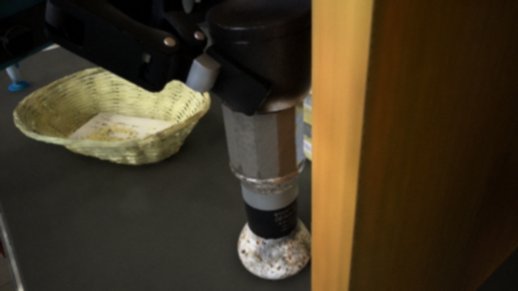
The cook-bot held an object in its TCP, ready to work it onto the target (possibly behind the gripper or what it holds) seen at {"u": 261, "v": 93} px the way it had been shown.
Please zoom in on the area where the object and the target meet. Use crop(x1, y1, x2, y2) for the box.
crop(170, 0, 380, 210)
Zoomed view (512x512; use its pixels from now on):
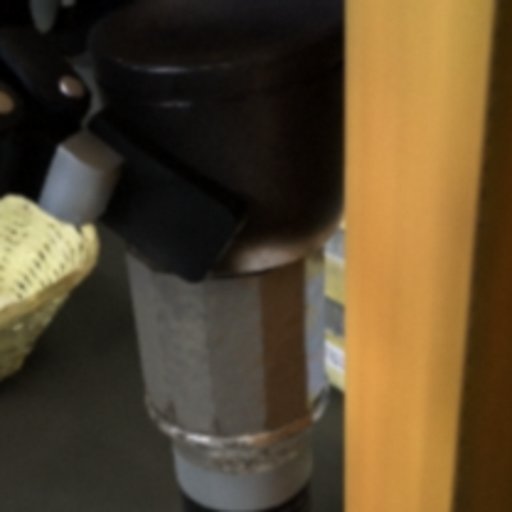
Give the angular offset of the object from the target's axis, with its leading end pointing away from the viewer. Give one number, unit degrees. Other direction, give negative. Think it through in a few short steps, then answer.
Leading end at (239, 221)
50 mm back along its center line: (220, 17)
If it were straight, that would be at (226, 15)
The difference has a component of 1.3 px toward the viewer
At about 1.26 px/mm, that's 1.3 / 1.26 = 1.0 mm
Its top leans asin(1.0 / 50) = 1° that way, so its leading end points away from the viewer
Answer: 1
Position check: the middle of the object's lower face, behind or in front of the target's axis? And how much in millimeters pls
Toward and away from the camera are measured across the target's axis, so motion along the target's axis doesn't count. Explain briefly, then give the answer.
Leading end at (239, 221), target at (222, 228)
Gap along the axis ≈ 1.9 mm
Pushed straight on, it lands at (239, 228)
Its miss has a component of 1.8 px toward the viewer
Scale that way ≈ 1.83 px/mm
Offset = 1.8 / 1.83 = 1.0 mm
Answer: 1.0 mm in front
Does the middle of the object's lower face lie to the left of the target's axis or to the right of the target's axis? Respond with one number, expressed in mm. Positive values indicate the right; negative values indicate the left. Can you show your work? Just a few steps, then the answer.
Leading end at (239, 221), target at (222, 228)
Gap along the axis ≈ 1.9 mm
Pushed straight on, it lands at (239, 228)
Its miss has a component of 17.2 px to the right
Scale that way ≈ 4.01 px/mm
Offset = 17.2 / 4.01 = 4.3 mm
Answer: 4.3
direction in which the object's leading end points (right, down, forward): [0.10, 0.81, 0.58]
